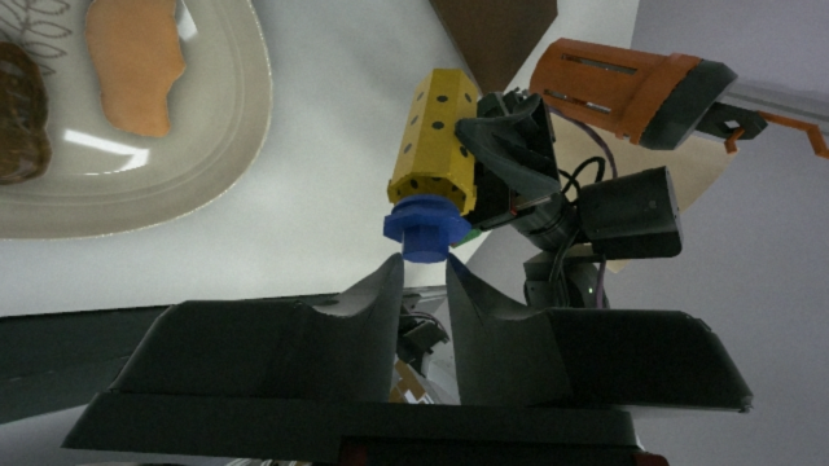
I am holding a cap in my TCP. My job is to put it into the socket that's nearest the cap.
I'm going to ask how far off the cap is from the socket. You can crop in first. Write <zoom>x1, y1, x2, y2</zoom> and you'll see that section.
<zoom>330, 150, 490, 310</zoom>
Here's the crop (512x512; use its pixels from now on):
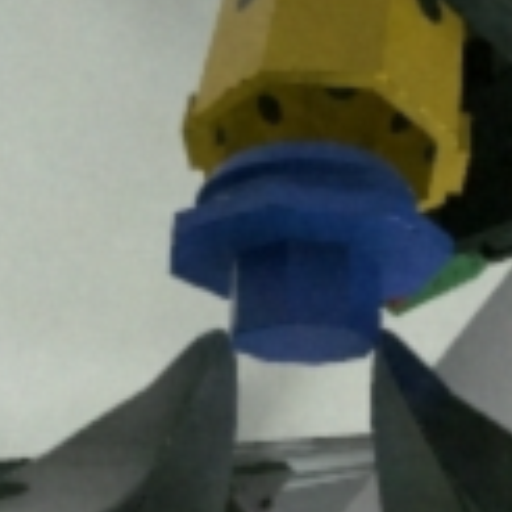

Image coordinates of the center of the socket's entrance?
(321, 162)

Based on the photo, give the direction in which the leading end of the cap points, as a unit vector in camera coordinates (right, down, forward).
[0.03, -0.93, 0.36]

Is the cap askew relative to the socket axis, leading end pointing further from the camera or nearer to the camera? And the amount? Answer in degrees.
9 deg nearer

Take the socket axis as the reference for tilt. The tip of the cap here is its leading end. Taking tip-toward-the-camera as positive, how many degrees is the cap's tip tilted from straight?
9 degrees

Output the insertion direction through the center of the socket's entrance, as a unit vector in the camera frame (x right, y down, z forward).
[0.15, -0.86, 0.49]

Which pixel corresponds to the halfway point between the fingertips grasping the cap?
(300, 313)

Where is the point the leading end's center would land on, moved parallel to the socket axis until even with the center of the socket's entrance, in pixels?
(310, 161)

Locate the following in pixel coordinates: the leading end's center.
(306, 189)

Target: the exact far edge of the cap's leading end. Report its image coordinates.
(298, 229)

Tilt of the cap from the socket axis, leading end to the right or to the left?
left

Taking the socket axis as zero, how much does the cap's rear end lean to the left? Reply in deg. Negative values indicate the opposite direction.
-7

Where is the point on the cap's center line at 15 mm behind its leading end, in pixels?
(304, 267)
